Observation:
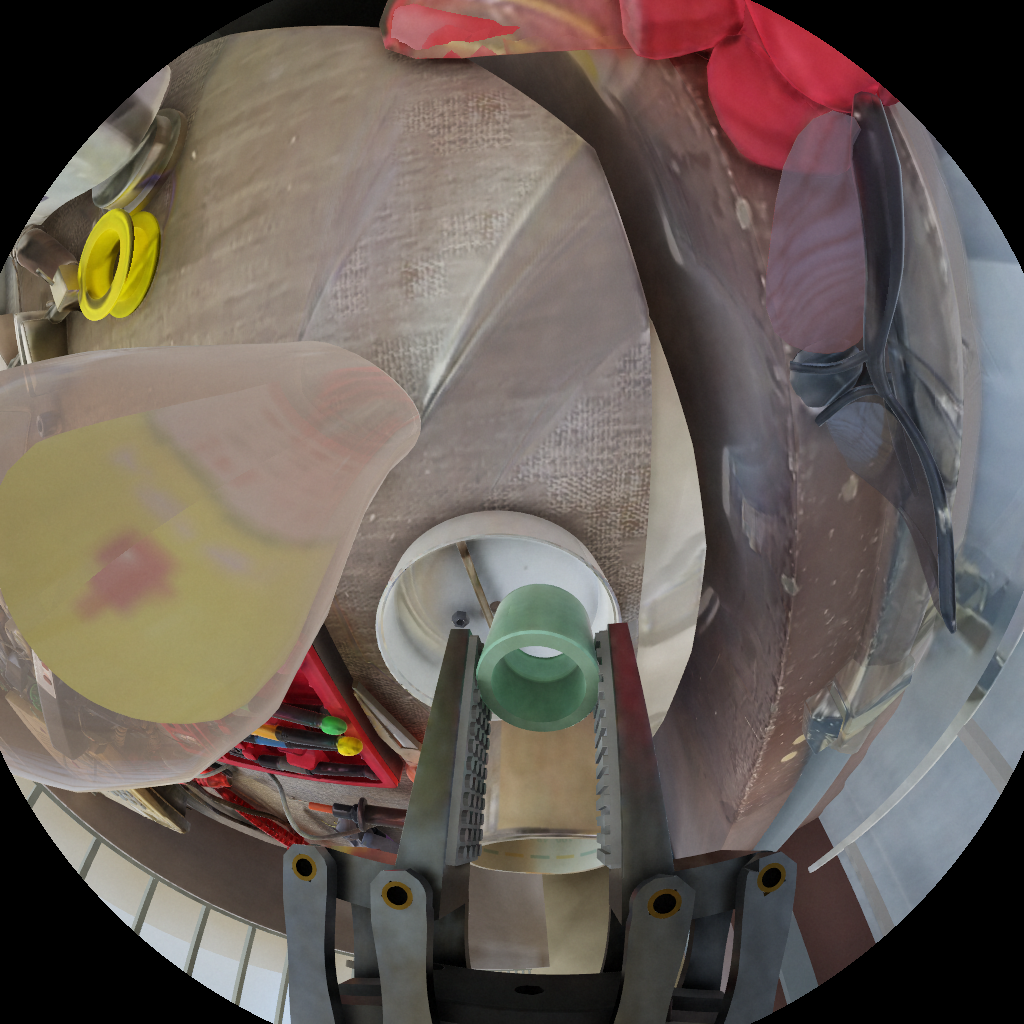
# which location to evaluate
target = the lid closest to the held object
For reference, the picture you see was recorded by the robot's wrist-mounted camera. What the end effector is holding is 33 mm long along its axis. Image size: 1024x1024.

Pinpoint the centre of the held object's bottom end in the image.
[542, 625]
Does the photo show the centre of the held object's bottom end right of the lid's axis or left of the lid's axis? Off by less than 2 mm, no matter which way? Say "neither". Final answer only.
Right
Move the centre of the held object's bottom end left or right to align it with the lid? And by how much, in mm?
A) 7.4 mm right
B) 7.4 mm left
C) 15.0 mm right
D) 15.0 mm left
D
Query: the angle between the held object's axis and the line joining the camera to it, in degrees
26°
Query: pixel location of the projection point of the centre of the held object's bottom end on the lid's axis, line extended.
[498, 684]
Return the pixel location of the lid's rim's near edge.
[486, 536]
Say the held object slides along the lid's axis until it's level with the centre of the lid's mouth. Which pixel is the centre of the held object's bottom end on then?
[536, 589]
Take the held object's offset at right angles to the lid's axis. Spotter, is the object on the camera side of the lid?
Yes
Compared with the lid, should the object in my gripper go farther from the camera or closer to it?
It should go farther from the camera.
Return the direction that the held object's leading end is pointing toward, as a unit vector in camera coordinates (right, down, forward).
[0.10, -0.15, 0.98]
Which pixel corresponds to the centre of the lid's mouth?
[498, 646]
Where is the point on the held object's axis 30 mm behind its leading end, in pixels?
[538, 681]
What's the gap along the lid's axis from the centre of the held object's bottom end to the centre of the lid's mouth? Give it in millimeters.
19.8 mm
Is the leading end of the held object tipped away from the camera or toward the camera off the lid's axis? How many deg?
Away, 14°
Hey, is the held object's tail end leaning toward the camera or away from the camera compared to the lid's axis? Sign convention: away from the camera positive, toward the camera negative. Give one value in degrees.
-14
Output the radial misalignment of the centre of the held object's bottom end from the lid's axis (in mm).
29.2 mm
